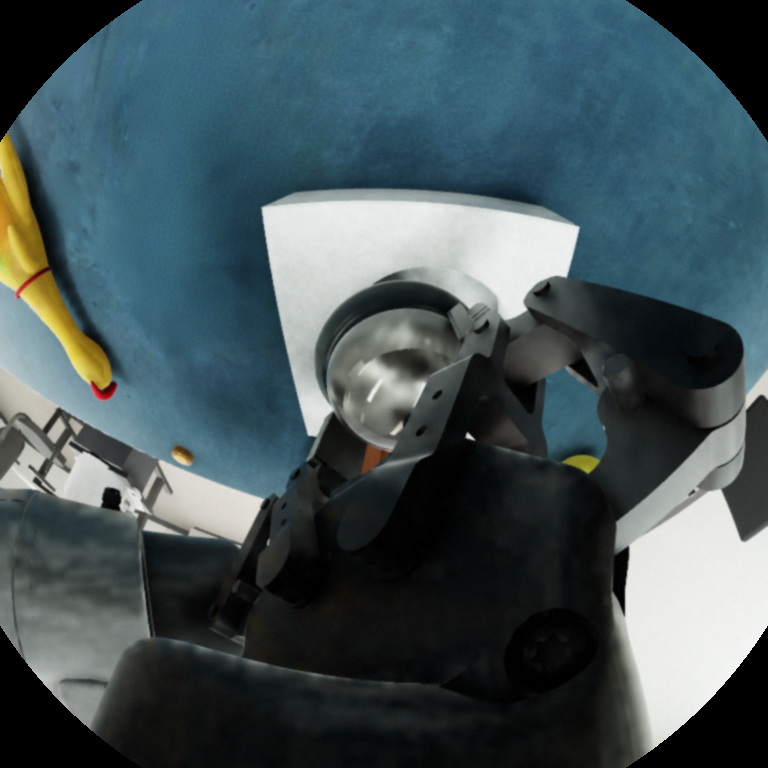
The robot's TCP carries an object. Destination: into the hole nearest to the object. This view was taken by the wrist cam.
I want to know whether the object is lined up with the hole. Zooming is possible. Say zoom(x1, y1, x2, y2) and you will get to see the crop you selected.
zoom(170, 80, 590, 500)
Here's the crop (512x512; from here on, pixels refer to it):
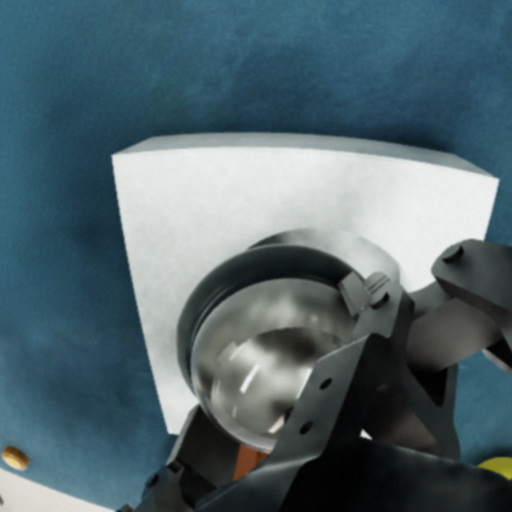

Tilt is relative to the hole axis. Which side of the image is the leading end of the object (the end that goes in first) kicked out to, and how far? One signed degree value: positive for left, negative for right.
7.4°

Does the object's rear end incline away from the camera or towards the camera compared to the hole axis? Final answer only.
towards

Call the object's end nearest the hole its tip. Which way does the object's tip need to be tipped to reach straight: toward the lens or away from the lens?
Toward the lens, by 7.7°.

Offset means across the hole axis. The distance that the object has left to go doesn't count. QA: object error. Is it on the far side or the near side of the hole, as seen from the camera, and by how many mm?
Far side, 3.3 mm
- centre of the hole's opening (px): (314, 327)
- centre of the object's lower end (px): (282, 346)
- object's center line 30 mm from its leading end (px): (290, 393)
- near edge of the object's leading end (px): (276, 243)
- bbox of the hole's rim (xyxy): [210, 227, 417, 400]
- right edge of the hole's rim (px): (415, 329)
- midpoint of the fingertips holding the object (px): (285, 364)
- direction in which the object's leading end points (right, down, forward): [-0.04, -0.56, 0.83]
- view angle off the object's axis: 31.0°
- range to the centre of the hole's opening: 15.2 cm
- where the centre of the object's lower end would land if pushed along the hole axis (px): (282, 334)
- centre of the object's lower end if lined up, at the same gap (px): (315, 339)
